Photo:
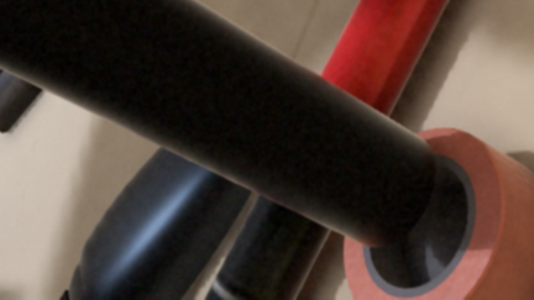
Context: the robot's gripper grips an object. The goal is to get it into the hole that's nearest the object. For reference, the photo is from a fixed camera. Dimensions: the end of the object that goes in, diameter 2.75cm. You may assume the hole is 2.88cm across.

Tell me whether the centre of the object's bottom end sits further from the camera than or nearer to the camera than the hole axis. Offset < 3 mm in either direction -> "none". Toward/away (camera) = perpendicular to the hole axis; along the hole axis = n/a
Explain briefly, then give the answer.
Leading end at (390, 189), hole at (416, 223)
Gap along the axis ≈ 4.7 mm
Pushed straight in, it lands at (404, 196)
Its miss has a component of 22.0 px further from the camera
Scale that way ≈ 3.07 px/mm
Offset = 22.0 / 3.07 = 7.2 mm
Answer: further
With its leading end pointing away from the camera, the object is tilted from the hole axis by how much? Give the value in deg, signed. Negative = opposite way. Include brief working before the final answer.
If it were straight, the object would be seen about 49° from end-on
It's seen about 49° from end-on
Its rear end leans 49 - 49 = 0°
Answer: 0
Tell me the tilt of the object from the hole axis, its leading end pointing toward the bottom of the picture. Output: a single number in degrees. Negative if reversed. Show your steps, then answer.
Leading end at (390, 189)
50 mm back along its center line: (217, 95)
If it were straight, that would be at (214, 103)
The difference has a component of 8.9 px toward the top of the picture
At about 5.11 px/mm, that's 8.9 / 5.11 = 1.7 mm
Its rear end leans asin(1.7 / 50) = 2° that way, so its leading end points toward the bottom of the picture
Answer: +2
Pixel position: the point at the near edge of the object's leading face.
(429, 207)
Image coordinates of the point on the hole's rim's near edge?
(460, 245)
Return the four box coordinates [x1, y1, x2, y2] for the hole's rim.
[369, 162, 468, 288]
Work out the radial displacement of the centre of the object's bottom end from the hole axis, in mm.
8.4 mm
